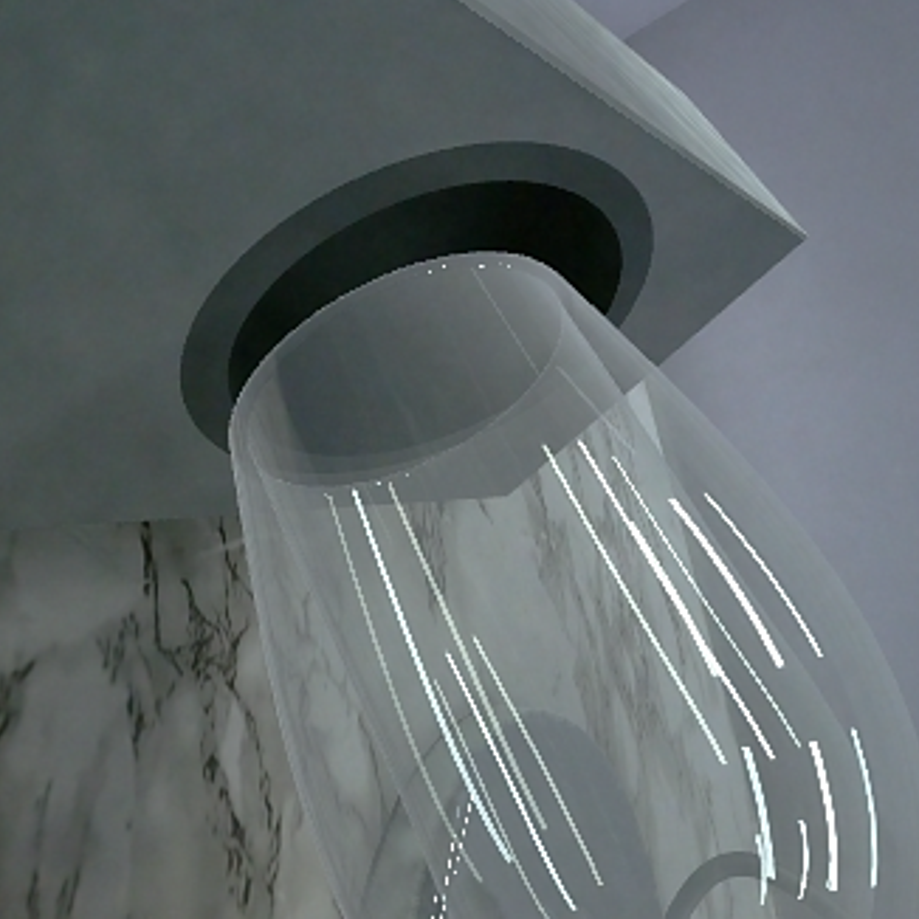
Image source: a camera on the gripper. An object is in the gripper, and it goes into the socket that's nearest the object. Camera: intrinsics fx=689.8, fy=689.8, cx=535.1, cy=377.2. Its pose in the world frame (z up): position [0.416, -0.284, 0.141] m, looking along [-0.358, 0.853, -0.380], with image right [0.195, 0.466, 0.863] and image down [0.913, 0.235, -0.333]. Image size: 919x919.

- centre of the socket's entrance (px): (443, 343)
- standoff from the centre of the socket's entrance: 7.6 mm
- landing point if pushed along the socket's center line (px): (401, 350)
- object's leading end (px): (417, 386)
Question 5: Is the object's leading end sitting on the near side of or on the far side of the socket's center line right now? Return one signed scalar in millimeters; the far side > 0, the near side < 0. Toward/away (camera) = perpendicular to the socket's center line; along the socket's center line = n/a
-3.1
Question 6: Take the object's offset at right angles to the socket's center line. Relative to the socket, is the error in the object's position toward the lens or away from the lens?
Toward the lens
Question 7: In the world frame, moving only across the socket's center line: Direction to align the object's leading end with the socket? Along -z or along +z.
+z
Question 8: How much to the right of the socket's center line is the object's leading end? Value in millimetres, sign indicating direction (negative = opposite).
-7.0
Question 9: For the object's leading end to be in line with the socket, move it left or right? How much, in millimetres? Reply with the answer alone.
7.0 mm right
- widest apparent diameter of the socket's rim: 418 px
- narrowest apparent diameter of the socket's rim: 233 px
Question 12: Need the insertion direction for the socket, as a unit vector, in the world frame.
[-0.96, 0.00, -0.28]
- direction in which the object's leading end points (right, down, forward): [-0.49, -0.75, 0.44]
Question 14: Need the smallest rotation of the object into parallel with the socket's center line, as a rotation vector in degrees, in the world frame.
[1, 4, -2]
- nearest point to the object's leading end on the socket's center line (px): (460, 377)
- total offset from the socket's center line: 7.7 mm
